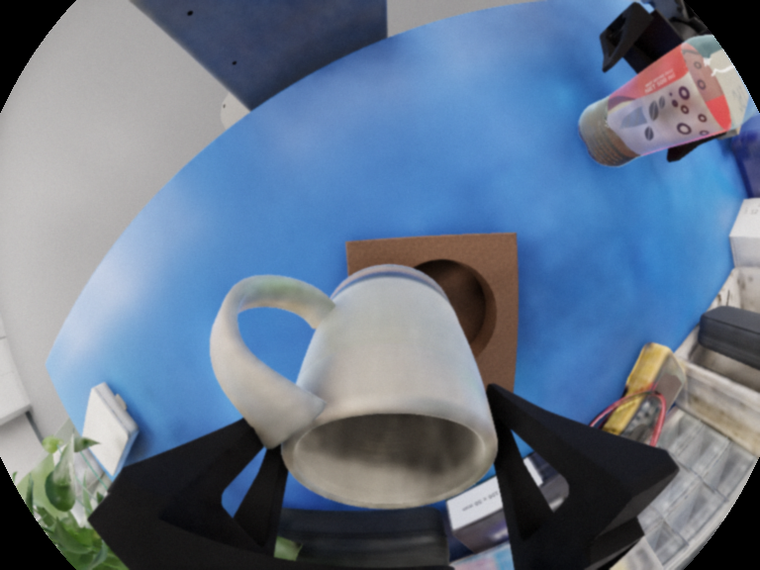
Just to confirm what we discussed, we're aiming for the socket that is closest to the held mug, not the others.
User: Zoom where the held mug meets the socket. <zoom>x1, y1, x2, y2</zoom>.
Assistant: <zoom>220, 220, 560, 560</zoom>
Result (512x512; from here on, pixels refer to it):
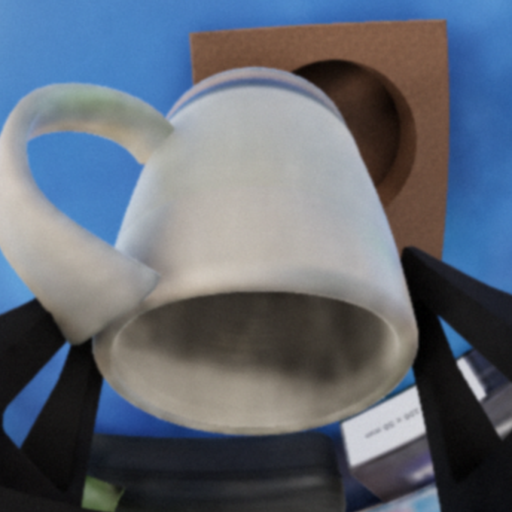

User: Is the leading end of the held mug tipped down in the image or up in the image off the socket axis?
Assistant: up

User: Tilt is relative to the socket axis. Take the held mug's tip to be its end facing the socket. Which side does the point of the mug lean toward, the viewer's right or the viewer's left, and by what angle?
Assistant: The viewer's left, 2°

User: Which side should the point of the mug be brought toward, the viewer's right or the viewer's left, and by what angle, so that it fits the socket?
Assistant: The viewer's right, 2°

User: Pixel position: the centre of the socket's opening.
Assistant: [334, 147]

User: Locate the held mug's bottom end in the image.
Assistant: [254, 161]

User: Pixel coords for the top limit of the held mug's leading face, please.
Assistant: [255, 67]

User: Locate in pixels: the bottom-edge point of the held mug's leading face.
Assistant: [252, 236]

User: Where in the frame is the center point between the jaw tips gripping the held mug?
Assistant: [255, 276]

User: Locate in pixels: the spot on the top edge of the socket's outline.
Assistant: [337, 59]

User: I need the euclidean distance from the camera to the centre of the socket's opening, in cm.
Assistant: 20.5 cm

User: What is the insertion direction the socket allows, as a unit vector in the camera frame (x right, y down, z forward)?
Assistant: [0.03, -0.11, 0.99]

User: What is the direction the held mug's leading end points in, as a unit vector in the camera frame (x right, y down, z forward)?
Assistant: [0.01, -0.36, 0.93]

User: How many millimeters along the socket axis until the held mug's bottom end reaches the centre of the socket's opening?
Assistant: 24 mm

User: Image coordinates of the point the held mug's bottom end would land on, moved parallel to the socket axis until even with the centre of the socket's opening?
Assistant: [254, 147]

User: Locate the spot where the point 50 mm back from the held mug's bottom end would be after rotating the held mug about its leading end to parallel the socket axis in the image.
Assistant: [253, 203]
